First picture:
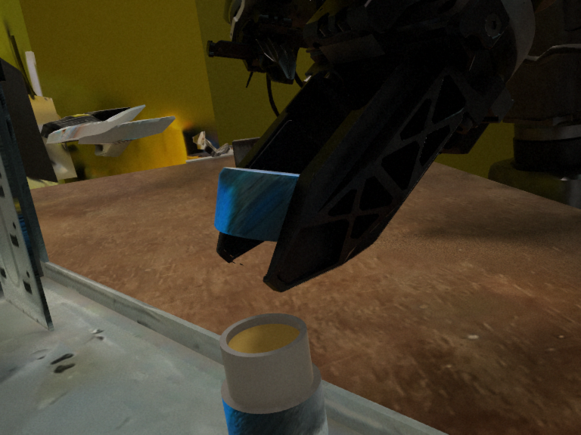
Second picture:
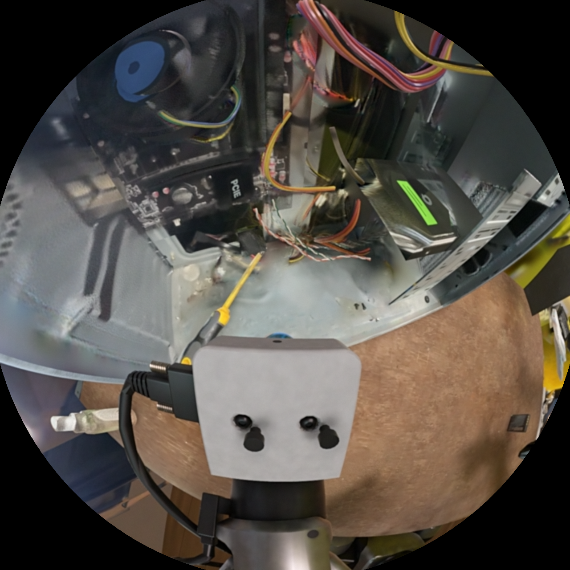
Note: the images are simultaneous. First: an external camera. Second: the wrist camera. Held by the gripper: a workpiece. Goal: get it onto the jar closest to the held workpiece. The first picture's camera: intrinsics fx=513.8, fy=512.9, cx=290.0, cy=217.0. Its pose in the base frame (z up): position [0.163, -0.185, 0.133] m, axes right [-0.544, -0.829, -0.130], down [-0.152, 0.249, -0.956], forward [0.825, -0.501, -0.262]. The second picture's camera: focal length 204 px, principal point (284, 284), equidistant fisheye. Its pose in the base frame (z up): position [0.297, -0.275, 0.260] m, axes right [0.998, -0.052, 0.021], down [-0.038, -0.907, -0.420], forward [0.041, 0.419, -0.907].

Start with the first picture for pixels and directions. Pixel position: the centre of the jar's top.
(263, 333)
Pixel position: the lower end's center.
(268, 232)
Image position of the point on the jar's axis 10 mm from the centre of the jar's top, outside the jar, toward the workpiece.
(258, 303)
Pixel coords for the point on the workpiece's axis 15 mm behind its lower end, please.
(273, 184)
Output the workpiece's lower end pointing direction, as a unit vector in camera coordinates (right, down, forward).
[-0.11, 0.99, 0.11]
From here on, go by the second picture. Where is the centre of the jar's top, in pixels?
(274, 345)
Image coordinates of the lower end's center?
(279, 352)
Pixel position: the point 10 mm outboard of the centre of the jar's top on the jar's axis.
(273, 344)
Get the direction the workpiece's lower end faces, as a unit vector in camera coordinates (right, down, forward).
[-0.04, 0.15, 0.99]
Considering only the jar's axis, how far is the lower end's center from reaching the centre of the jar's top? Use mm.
28.9 mm
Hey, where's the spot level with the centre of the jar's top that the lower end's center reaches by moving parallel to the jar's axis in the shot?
(279, 355)
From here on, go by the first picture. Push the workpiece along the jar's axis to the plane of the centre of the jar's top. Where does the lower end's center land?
(280, 317)
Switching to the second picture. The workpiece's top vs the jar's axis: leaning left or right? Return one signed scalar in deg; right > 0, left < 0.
0.9
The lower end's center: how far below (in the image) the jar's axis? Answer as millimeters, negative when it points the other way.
9.2
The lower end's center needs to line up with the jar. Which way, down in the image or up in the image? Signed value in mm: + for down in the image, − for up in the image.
-9.2
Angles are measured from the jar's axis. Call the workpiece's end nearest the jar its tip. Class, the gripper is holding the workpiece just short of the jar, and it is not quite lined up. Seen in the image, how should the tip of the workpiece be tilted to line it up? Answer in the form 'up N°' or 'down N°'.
down 16.2°
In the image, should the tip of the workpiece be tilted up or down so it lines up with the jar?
down
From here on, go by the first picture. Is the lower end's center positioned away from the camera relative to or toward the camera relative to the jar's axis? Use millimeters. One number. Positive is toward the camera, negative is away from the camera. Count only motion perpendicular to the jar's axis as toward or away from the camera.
-8.6
